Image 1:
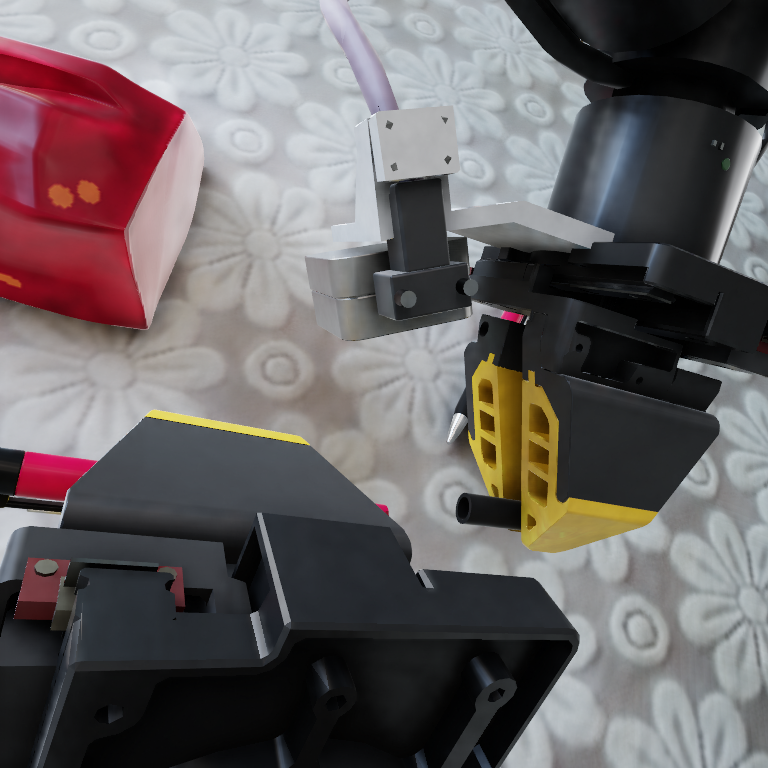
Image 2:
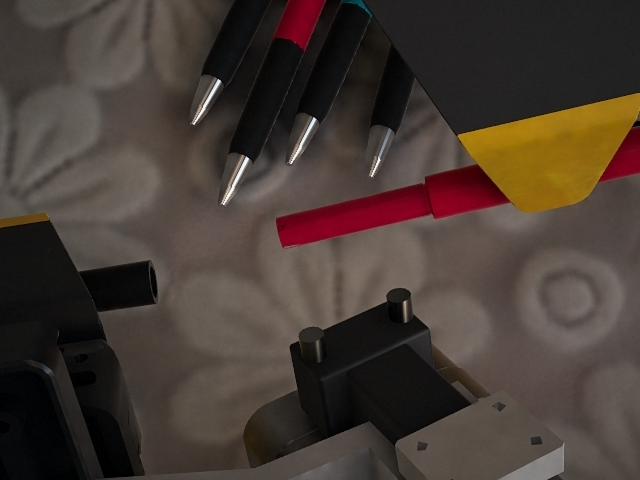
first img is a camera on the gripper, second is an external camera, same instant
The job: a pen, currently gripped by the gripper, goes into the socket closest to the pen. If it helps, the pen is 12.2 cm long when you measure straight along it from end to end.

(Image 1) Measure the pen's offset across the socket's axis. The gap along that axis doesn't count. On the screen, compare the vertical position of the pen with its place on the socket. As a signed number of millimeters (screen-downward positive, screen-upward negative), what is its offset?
+6 mm

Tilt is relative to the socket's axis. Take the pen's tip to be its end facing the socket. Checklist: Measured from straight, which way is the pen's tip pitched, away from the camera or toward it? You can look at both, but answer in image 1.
The tip is pitched 8° away from the camera.

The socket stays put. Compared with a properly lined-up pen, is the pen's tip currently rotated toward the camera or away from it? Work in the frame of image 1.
The tip is rotated 8° away from the camera.

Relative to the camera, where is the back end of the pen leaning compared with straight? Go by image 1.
Toward the camera

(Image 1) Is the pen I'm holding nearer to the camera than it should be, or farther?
It's nearer than it should be.

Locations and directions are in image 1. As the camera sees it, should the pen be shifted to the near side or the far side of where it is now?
the far side
